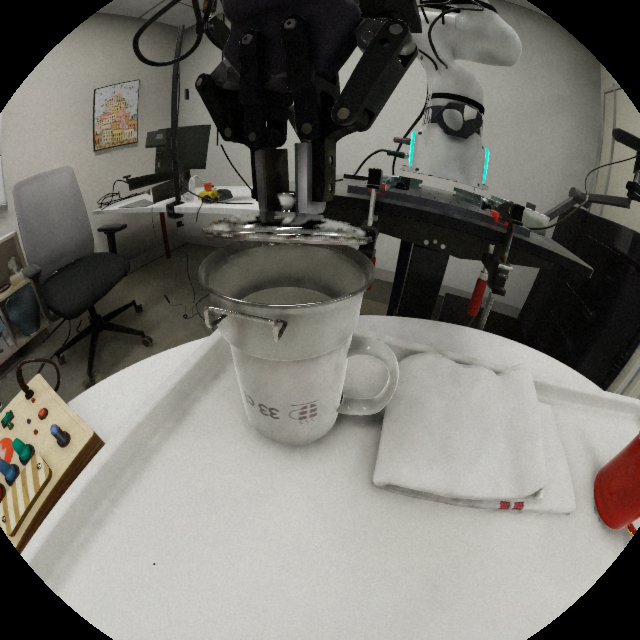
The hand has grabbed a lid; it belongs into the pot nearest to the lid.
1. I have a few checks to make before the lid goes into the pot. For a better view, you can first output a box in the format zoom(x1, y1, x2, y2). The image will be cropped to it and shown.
zoom(120, 60, 420, 360)
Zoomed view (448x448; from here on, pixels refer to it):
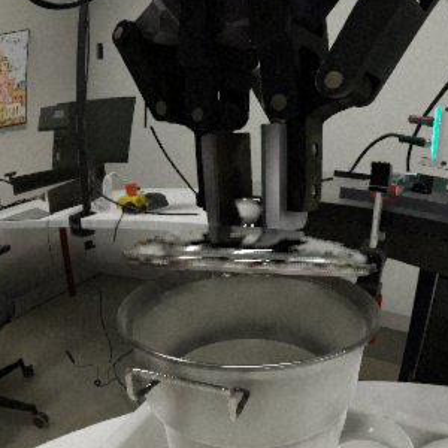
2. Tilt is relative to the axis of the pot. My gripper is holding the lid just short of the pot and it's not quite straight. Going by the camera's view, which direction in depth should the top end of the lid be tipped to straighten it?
Toward the camera
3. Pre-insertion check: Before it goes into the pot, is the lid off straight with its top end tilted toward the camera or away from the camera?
Its top end is tilted 13° away from the camera.
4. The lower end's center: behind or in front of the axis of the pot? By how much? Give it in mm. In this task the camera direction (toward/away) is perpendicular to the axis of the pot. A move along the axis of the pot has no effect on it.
0 mm
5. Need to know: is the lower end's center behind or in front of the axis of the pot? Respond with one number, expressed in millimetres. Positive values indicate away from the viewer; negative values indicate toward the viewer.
0
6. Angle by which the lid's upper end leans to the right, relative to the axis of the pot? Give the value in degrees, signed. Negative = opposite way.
+3
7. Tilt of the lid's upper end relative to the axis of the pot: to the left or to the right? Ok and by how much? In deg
3° right
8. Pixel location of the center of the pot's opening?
(249, 298)
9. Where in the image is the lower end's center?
(247, 262)
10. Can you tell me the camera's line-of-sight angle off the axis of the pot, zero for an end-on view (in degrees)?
68
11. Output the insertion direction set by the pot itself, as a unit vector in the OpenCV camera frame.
[-0.06, 0.82, 0.57]
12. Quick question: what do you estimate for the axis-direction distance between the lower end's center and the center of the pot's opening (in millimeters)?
14
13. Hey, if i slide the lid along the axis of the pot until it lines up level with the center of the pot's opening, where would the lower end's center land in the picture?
(246, 298)
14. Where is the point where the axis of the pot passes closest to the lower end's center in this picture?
(249, 262)
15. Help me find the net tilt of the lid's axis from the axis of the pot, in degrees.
13
